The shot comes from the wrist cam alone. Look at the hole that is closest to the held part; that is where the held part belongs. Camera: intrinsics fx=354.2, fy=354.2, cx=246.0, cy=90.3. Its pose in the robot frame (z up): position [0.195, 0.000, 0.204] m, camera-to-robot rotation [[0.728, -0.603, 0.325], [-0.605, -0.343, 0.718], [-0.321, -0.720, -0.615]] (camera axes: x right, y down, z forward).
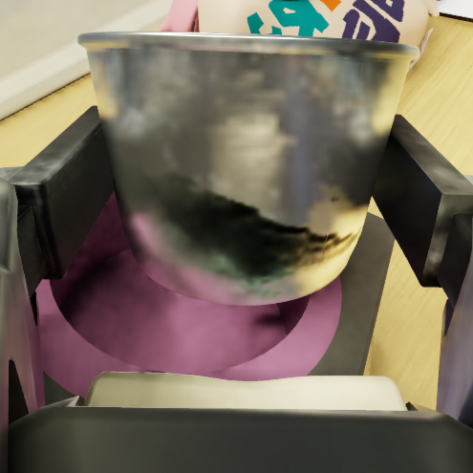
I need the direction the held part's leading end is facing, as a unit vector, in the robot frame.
[-0.60, -0.25, -0.76]

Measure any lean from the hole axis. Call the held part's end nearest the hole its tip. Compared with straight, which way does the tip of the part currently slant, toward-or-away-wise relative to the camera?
Toward the camera

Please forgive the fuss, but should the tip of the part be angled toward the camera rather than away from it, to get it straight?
No

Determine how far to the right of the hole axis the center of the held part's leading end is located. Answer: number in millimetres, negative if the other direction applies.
13.7

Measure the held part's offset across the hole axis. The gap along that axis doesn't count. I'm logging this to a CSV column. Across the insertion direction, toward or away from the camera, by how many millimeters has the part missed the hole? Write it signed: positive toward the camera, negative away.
3.8

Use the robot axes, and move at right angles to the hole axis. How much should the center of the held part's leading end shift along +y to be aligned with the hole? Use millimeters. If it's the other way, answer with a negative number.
11.9
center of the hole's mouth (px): (190, 241)
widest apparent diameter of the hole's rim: 263 px
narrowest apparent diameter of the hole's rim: 198 px
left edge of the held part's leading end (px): (137, 232)
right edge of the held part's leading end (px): (345, 241)
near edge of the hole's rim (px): (152, 370)
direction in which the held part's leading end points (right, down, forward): [-0.04, 0.99, 0.09]
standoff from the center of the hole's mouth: 7.9 mm
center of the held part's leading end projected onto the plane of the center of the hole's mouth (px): (235, 260)
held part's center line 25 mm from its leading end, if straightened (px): (259, 156)
